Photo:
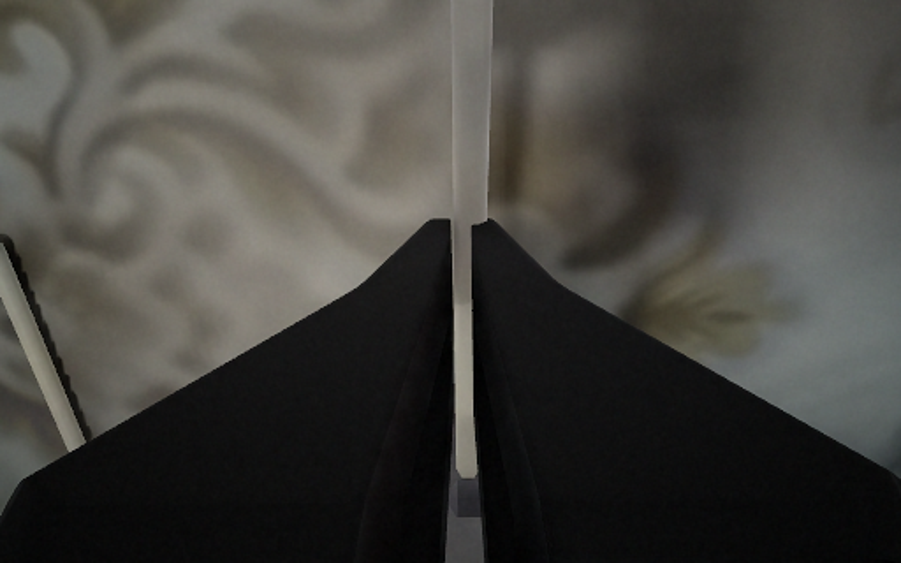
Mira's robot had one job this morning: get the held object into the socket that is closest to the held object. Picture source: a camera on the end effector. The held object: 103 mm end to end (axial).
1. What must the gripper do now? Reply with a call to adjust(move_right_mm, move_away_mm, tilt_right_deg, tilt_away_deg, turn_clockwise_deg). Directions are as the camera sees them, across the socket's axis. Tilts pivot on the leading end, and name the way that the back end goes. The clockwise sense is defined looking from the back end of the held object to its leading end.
adjust(0.2, -4.5, -1, 11, 0)
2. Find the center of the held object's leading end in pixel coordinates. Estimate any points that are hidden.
(467, 469)
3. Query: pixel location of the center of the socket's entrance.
(469, 498)
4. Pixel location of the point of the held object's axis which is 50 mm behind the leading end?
(469, 284)
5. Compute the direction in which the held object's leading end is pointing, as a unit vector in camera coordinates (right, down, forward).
[0.01, 0.66, 0.75]
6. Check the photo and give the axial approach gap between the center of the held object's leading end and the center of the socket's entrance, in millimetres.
2 mm
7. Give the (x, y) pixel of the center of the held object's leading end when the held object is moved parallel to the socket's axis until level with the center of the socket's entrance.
(468, 478)
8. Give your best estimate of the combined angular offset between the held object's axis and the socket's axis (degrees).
11.5 deg
